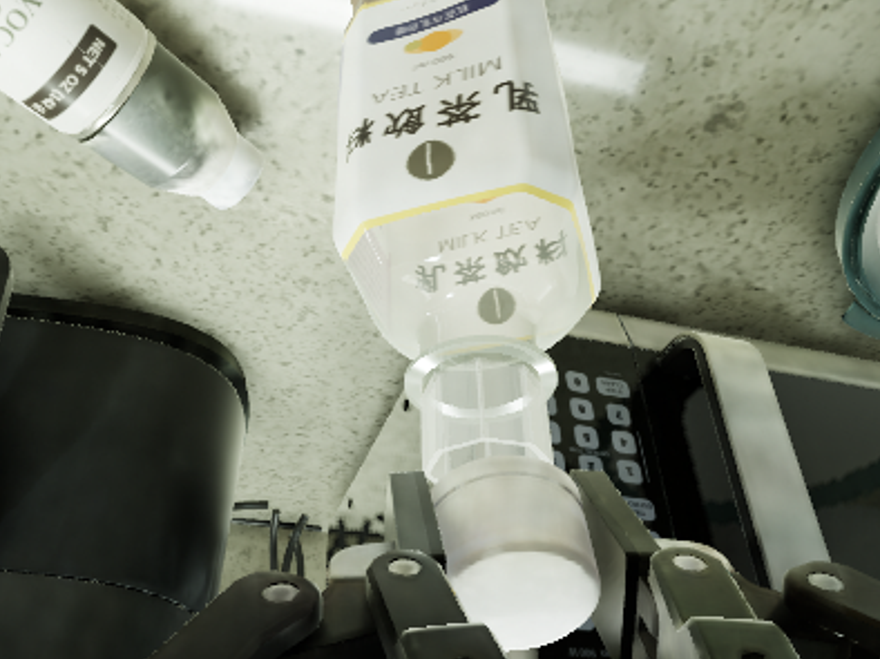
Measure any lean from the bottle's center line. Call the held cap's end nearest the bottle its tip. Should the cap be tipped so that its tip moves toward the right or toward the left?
Its tip should move toward the right.

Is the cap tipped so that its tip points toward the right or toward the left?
Its tip points toward the left.

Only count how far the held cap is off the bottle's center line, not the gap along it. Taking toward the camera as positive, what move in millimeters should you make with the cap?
3.1 mm

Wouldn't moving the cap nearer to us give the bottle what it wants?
Yes

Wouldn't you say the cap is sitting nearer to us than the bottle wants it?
No

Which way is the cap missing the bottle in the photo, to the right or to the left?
It's missing it to the right.

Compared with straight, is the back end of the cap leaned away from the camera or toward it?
Toward the camera
